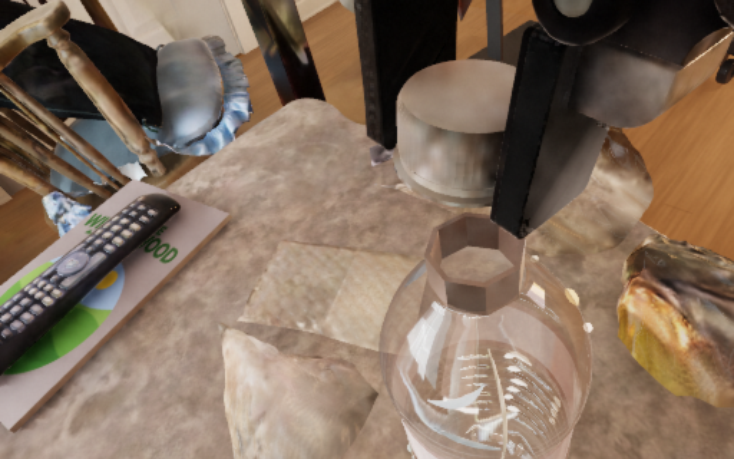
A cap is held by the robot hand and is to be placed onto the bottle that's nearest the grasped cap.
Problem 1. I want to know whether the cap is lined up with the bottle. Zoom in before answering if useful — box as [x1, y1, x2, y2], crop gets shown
[300, 30, 640, 370]
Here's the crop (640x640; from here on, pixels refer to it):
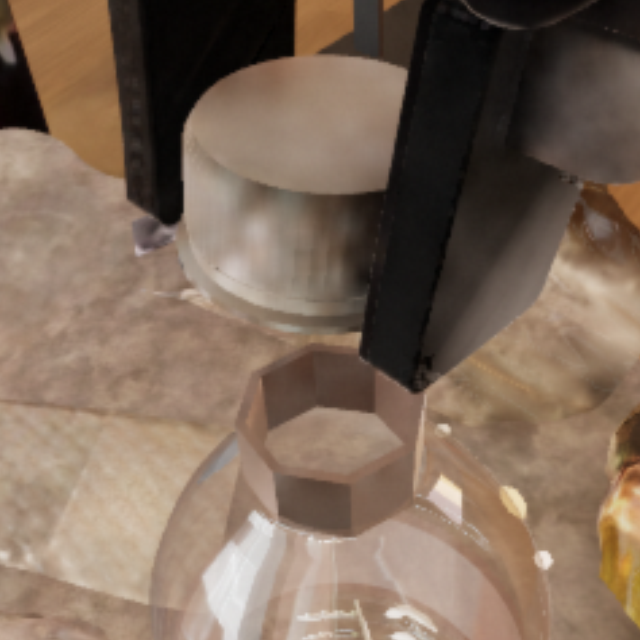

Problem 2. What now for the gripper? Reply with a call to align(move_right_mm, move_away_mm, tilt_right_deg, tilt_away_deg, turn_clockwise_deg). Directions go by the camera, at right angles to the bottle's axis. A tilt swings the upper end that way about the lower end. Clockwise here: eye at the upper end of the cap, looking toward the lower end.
align(0.6, -2.8, -8, -2, 0)

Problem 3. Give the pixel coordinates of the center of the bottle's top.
(328, 408)

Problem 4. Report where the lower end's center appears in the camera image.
(313, 243)

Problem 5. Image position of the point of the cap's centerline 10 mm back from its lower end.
(321, 166)

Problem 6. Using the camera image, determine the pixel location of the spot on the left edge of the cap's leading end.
(176, 241)

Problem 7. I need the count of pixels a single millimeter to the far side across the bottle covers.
5.9

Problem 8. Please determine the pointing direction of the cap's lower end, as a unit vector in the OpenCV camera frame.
[0.06, 0.70, 0.71]

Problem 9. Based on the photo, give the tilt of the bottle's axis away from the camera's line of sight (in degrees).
40.8

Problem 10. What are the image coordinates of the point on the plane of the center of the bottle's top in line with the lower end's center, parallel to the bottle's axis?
(323, 392)

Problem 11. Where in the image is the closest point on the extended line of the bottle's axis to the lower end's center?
(319, 259)
